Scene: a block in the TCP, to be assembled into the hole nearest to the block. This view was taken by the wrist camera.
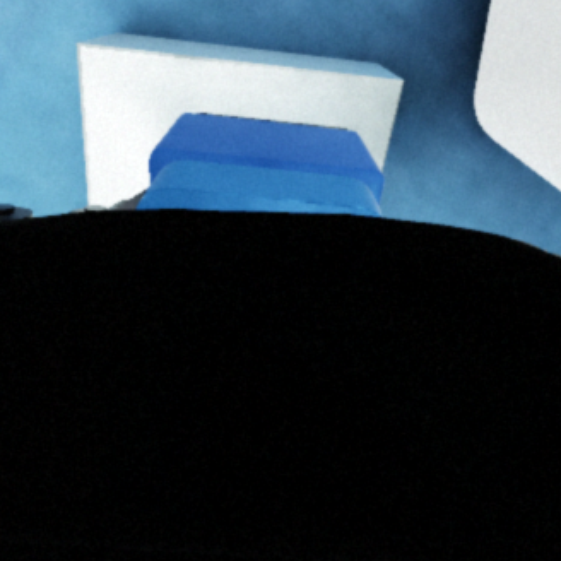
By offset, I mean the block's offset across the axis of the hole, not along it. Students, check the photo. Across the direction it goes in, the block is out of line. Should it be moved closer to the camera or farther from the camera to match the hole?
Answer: Farther

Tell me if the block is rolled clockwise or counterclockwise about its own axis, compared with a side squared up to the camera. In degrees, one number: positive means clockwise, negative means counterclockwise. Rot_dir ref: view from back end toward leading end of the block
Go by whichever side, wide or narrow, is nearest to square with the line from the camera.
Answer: 2

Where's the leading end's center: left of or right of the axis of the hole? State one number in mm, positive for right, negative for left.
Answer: -2.5
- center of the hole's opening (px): [268, 196]
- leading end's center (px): [261, 202]
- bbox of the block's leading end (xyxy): [175, 111, 362, 278]
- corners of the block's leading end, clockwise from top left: [178, 111], [362, 131], [331, 278], [175, 264]
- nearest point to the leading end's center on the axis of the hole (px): [268, 214]
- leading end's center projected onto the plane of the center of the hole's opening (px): [262, 185]
